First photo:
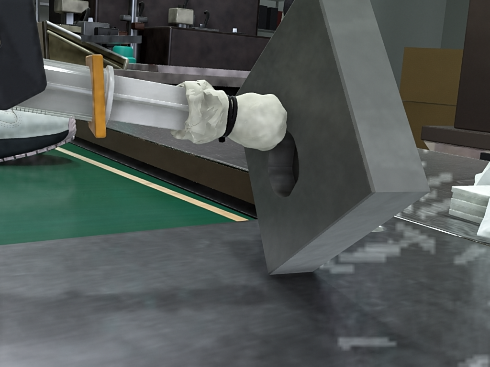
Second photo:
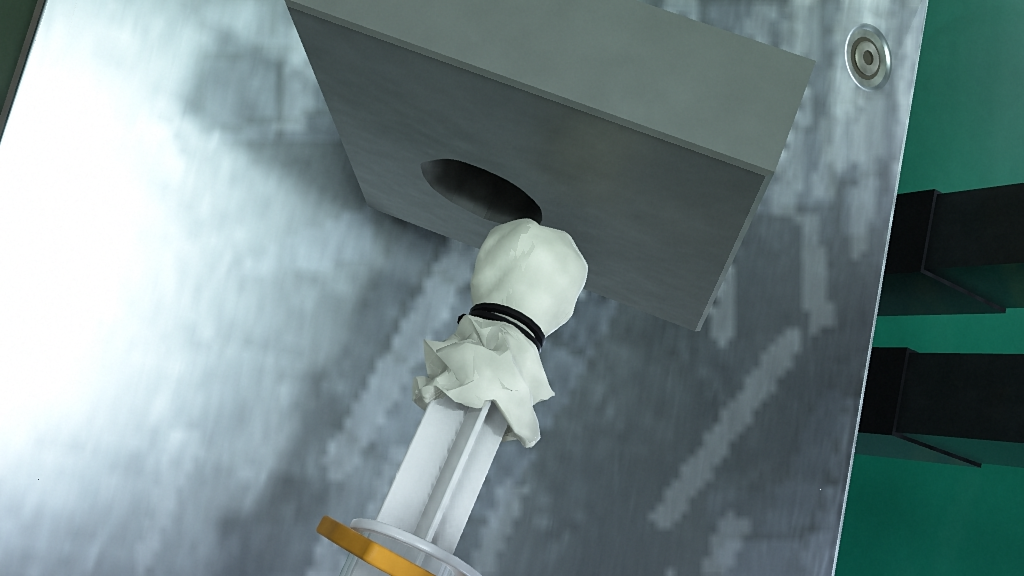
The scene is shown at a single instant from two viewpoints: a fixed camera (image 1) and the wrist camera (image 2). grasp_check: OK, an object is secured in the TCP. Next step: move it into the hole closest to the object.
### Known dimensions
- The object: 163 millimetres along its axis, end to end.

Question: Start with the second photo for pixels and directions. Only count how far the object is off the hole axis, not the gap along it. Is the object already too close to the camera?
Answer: Yes
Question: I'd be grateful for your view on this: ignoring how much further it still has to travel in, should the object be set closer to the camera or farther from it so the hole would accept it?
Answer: farther
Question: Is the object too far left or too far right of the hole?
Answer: right
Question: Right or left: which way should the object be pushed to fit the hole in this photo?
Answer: It should be pushed to the left.
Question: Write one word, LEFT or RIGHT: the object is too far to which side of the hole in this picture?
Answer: RIGHT
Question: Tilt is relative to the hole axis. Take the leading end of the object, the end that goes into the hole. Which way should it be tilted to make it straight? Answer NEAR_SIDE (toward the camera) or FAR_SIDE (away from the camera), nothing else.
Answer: NEAR_SIDE
